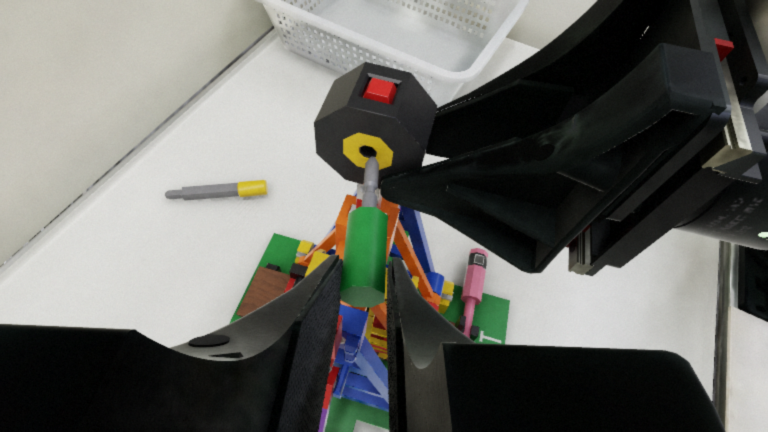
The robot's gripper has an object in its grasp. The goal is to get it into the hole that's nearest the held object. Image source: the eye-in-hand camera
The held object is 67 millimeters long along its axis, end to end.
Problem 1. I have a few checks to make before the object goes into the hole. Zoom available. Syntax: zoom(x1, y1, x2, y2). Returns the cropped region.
zoom(310, 130, 410, 230)
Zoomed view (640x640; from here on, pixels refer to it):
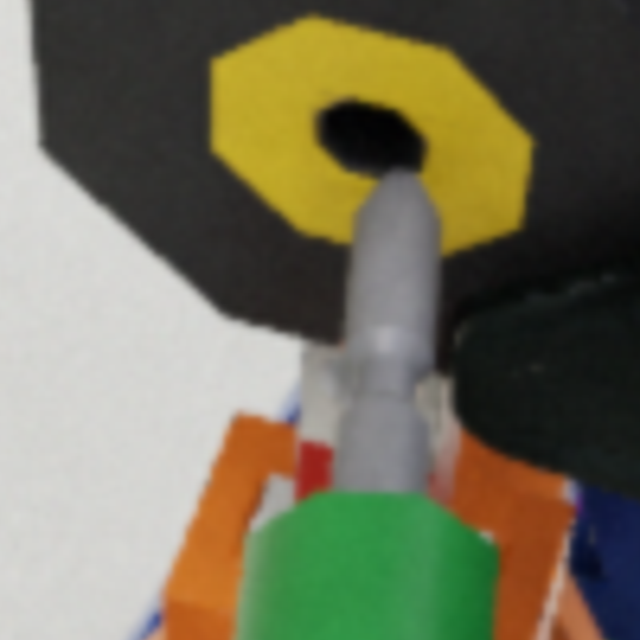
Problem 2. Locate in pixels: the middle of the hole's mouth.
(370, 144)
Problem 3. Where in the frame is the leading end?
(401, 182)
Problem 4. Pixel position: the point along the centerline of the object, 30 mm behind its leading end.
(375, 526)
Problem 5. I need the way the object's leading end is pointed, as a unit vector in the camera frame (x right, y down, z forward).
[0.04, -0.78, 0.62]
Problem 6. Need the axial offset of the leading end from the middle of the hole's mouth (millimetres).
1 mm
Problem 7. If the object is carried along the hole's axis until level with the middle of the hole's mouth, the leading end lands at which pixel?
(406, 167)
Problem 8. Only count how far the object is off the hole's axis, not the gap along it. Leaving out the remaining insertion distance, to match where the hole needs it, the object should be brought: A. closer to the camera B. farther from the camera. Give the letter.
A
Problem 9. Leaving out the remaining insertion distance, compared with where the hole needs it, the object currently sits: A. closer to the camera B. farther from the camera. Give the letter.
B
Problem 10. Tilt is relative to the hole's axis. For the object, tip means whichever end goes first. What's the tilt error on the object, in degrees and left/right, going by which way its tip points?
10° left
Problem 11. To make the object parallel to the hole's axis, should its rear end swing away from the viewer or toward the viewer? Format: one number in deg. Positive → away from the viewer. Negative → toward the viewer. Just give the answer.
8
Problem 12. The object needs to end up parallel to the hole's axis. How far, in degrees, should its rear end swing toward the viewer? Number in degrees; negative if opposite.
-8
